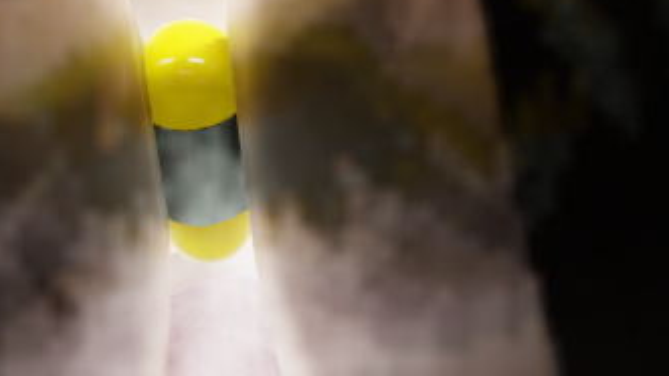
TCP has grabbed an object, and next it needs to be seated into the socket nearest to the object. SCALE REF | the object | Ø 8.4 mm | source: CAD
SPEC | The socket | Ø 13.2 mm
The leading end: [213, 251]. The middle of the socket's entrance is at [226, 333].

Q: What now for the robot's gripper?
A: Shift the object 3.3 mm closer to the camera. Then guide it straight in.
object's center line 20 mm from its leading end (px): [185, 47]
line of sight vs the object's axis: 48°
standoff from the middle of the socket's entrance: 6.1 mm
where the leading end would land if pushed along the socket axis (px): [220, 304]
